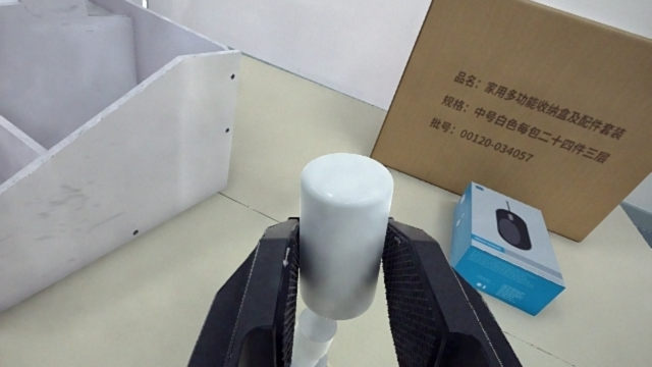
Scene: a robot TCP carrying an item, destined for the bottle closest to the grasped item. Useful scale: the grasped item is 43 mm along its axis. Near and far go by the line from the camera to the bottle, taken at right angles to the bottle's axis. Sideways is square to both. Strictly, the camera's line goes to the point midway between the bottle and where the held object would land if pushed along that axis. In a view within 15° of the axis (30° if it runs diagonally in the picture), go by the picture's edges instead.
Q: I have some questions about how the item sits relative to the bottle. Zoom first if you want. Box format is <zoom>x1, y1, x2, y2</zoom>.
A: <zoom>230, 67, 530, 367</zoom>
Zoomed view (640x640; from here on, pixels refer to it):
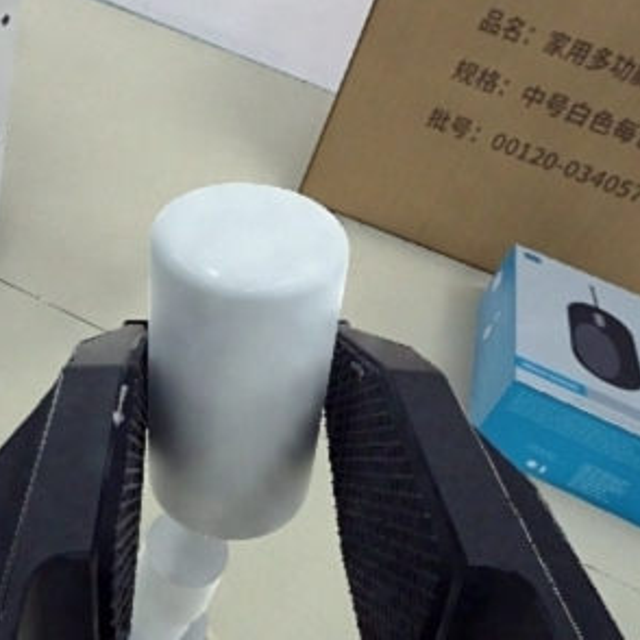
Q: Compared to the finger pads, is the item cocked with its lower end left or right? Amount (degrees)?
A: right, 1°
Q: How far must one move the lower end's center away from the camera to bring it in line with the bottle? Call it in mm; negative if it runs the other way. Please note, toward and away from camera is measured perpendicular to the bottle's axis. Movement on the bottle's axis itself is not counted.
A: +1.4
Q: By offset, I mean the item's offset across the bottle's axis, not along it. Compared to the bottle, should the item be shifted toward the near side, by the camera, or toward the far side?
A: Toward the far side, 1.4 mm.
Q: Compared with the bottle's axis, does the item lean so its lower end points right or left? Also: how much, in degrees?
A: right, 12°
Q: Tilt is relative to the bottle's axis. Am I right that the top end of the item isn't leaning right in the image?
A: Yes
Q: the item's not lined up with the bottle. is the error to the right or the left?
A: to the right
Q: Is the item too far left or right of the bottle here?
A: right
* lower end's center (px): (228, 469)
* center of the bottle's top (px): (188, 543)
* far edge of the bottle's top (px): (203, 510)
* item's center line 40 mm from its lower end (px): (248, 242)
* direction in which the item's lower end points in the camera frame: [-0.04, 0.83, 0.55]
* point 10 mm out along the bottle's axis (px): (204, 509)
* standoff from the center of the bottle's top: 22.8 mm
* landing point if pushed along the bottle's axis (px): (190, 553)
